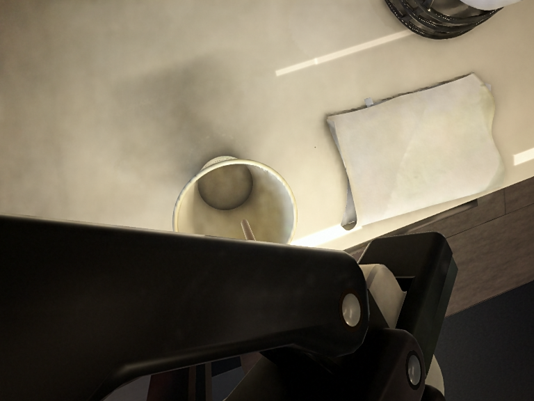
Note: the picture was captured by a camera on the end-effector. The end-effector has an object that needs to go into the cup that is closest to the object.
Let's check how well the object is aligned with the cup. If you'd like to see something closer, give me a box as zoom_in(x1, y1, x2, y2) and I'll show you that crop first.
zoom_in(140, 100, 390, 350)
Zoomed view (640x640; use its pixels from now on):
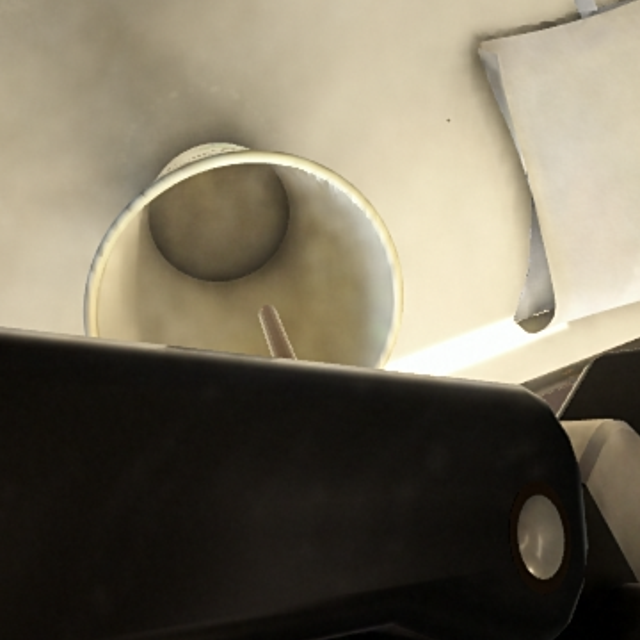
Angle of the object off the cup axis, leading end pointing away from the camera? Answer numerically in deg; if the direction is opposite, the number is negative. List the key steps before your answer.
If it were straight, the object would be seen about 22° from end-on
It's seen about 15° from end-on
Its rear end leans 22 - 15 = 7° towards the camera, so its leading end points away from the camera
Answer: 7
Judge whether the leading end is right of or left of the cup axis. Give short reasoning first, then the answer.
Leading end at (267, 312), cup at (249, 311)
Gap along the axis ≈ 5.7 mm
Pushed straight in, it lands at (264, 305)
Its miss has a component of 15.9 px right
Scale that way ≈ 3.63 px/mm
Offset = 15.9 / 3.63 = 4.4 mm
Answer: Right
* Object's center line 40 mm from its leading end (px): (283, 355)
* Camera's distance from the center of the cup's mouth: 22.1 cm
